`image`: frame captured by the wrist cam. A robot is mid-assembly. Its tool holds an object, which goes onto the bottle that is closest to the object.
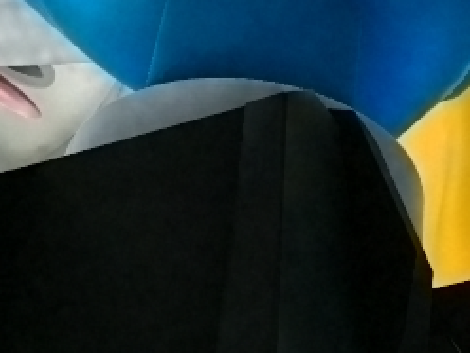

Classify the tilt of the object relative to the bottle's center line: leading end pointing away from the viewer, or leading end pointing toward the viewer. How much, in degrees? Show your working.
If it were straight, the object would be seen about 45° from end-on
It's seen about 57° from end-on
Its back end leans 57 - 45 = 12° away from the viewer, so its leading end points toward the viewer
Answer: 12° toward
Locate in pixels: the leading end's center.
(243, 183)
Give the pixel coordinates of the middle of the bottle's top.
(245, 131)
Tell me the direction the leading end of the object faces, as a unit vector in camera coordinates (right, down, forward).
[0.07, -0.72, 0.69]
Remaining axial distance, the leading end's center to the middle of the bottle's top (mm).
5.2 mm
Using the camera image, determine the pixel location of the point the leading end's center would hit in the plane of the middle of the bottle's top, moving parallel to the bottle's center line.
(251, 131)
